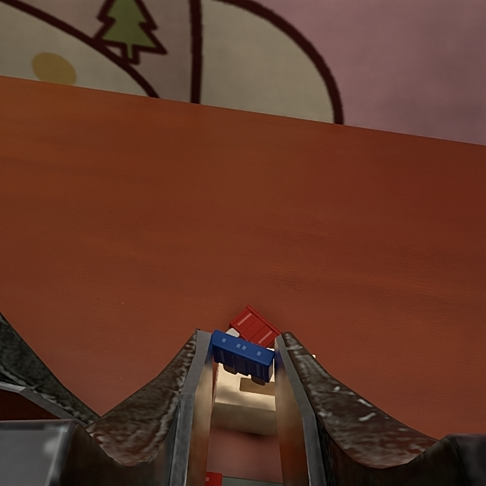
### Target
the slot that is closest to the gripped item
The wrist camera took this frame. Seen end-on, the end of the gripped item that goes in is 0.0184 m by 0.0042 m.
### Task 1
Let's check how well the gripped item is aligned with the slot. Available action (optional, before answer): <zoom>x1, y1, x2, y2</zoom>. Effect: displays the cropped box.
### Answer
<zoom>150, 306, 330, 486</zoom>
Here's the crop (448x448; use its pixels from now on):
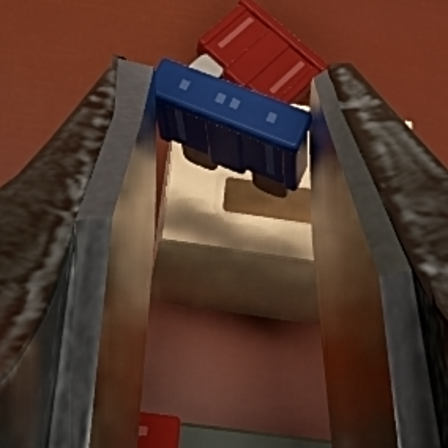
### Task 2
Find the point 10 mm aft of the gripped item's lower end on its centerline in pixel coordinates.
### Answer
[231, 140]
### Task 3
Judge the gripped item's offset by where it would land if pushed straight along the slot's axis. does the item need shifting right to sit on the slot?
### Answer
yes
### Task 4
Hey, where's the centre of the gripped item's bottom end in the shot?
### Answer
[235, 178]
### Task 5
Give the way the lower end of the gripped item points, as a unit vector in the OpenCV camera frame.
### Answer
[0.05, 0.65, 0.76]
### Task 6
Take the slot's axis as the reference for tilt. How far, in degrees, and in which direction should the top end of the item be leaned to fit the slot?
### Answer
10° to the right
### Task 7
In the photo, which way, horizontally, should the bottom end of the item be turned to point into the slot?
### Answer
Left
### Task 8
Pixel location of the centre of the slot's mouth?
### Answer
[293, 203]
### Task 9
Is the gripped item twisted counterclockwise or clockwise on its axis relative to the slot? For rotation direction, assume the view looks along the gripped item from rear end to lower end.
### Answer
clockwise
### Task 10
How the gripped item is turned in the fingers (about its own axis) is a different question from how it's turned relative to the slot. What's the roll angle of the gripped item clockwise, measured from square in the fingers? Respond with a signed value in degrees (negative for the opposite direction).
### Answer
25
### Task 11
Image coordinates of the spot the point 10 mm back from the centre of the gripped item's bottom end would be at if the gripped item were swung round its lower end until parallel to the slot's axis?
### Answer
[246, 141]
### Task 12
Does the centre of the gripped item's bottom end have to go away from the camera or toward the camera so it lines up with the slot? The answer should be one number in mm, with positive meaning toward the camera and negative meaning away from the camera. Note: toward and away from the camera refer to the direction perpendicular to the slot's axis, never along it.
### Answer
-7.3
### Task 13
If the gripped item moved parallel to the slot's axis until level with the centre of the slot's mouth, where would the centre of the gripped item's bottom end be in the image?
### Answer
[221, 230]
